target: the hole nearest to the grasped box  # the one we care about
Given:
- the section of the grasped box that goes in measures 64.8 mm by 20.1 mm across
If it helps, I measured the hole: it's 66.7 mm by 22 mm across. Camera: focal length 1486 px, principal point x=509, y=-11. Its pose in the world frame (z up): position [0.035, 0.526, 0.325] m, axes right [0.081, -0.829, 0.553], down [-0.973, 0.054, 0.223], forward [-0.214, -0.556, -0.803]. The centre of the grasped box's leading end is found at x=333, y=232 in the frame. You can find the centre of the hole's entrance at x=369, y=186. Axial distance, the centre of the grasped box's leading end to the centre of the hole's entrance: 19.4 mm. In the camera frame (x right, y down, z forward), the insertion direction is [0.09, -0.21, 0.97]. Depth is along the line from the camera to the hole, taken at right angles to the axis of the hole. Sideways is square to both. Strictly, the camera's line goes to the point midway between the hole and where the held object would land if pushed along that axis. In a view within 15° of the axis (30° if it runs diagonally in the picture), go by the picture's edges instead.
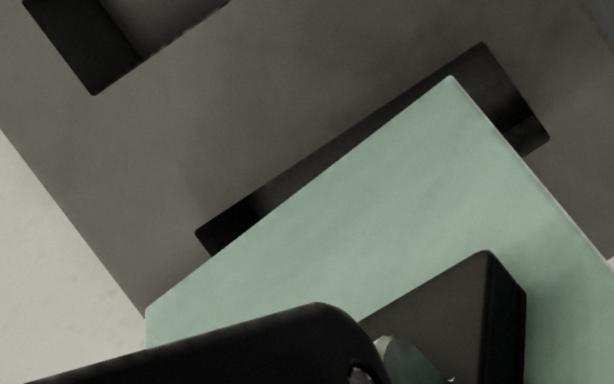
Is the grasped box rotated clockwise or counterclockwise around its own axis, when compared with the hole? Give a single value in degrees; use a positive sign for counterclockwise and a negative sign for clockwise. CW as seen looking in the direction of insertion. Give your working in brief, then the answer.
Across its leading end, its midline runs from x=180, y=350 to x=483, y=116
Matched to the hole, that would run from x=179, y=349 to x=485, y=118
So it's rolled about 1° counterclockwise
Answer: +1

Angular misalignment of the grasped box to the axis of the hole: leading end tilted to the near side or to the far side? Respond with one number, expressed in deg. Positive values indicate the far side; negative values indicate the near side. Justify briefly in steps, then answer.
Leading end at x=333, y=232
30 mm back along its center line: x=355, y=296
If it were straight, that would be at x=292, y=305
The difference has a component of 33.2 px to the near side
At about 6.06 px/mm, that's 33.2 / 6.06 = 5.5 mm
Its rear end leans asin(5.5 / 30) = 11° that way, so its leading end points to the far side
Answer: +11

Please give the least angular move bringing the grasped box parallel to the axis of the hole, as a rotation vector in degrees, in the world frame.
[-18, -3, 2]

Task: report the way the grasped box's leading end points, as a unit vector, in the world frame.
[-0.06, -0.36, -0.93]

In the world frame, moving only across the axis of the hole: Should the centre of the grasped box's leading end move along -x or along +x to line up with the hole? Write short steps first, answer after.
Move right ≈ 1.4 mm, along [-0.41, -0.71, 0.57]
Move to the far side ≈ -2.6 mm, along [-0.91, 0.32, -0.26]
x: 1.4 × -0.41 + -2.6 × -0.91 = 1.8 mm
Answer: +x

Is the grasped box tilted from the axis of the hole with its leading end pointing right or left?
Left

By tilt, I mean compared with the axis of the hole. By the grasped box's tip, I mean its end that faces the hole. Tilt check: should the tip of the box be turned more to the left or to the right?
right

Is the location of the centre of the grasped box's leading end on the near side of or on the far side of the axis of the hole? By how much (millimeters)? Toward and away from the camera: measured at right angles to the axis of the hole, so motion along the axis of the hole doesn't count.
2.6 mm to the far side

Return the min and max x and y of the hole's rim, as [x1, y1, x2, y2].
[192, 40, 552, 324]

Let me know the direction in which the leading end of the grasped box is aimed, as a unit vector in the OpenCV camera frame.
[-0.22, -0.17, 0.96]

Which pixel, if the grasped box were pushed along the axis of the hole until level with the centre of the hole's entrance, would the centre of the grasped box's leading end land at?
x=355, y=193
